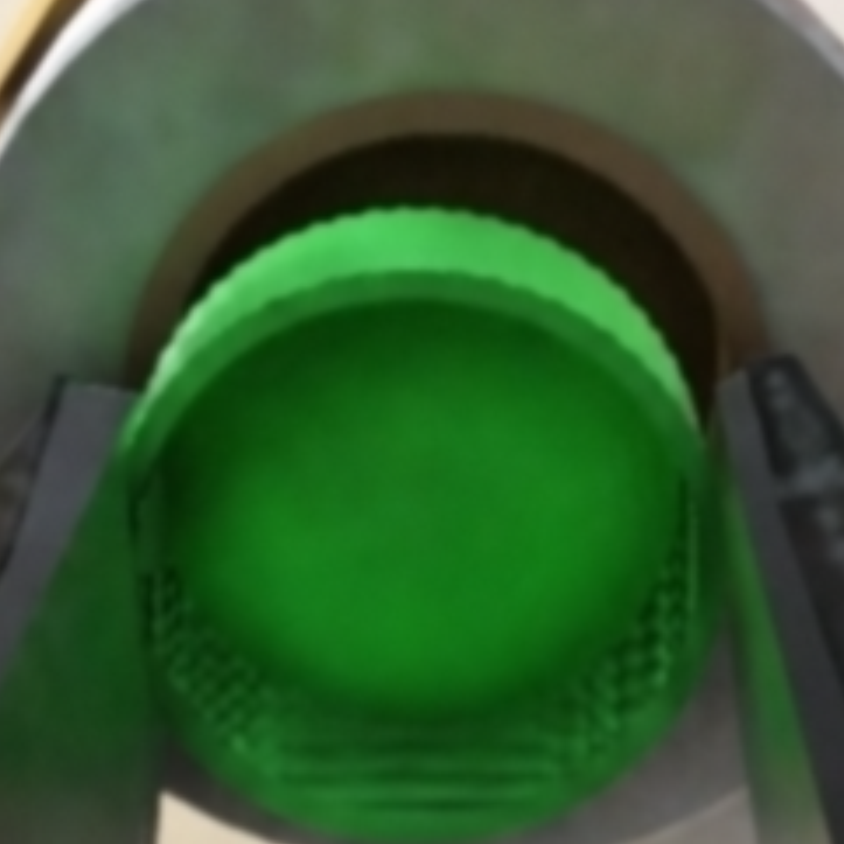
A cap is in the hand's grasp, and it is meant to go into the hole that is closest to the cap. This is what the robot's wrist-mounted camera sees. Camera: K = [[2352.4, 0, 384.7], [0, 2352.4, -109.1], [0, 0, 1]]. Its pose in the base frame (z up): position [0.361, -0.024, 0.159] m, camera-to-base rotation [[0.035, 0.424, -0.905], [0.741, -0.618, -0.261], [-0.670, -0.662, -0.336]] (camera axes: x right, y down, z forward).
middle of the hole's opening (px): [447, 405]
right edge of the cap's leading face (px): [699, 471]
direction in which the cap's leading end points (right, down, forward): [0.02, -0.20, 0.98]
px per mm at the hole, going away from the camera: 16.0
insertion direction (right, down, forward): [0.02, -0.18, 0.98]
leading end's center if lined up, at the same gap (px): [448, 428]
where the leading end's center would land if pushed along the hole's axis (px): [418, 444]
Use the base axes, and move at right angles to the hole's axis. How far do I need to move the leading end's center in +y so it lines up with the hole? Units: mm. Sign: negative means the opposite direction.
2.9
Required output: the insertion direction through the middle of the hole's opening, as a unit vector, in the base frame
[-0.96, -0.13, -0.23]
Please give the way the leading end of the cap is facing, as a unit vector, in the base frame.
[-0.97, -0.12, -0.21]
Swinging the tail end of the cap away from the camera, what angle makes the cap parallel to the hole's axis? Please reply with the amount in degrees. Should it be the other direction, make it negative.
-1
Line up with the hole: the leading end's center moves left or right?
right
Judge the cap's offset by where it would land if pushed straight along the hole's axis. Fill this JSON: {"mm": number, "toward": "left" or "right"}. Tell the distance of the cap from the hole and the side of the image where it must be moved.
{"mm": 1.7, "toward": "right"}
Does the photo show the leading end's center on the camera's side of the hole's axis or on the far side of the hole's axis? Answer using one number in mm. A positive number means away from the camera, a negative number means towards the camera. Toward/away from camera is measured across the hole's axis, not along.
2.5
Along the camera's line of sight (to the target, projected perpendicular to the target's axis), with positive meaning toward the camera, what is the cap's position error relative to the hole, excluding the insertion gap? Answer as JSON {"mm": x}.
{"mm": -2.5}
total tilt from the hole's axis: 1 degree
